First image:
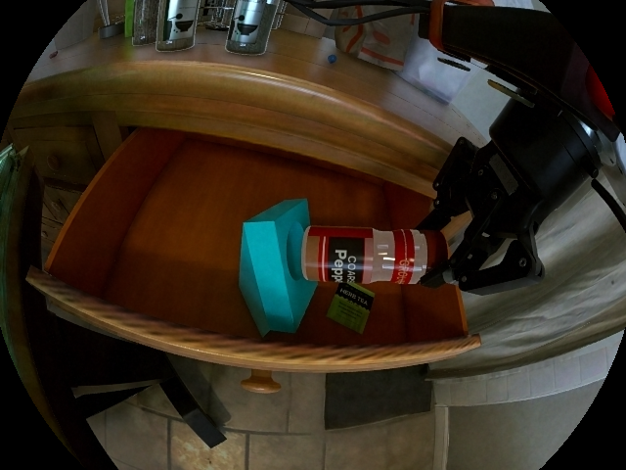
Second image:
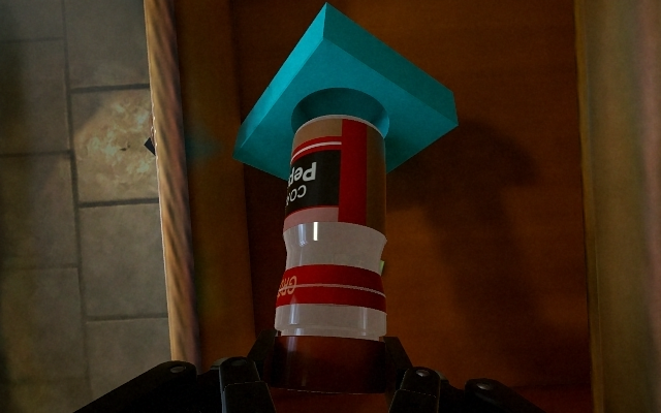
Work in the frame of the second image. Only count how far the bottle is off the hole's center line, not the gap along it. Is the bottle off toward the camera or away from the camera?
away from the camera
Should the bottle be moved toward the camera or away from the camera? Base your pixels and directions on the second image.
toward the camera
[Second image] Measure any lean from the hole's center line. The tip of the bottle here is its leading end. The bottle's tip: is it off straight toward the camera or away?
Toward, by 6.6°.
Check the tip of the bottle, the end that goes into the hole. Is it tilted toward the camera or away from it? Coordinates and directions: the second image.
Toward the camera
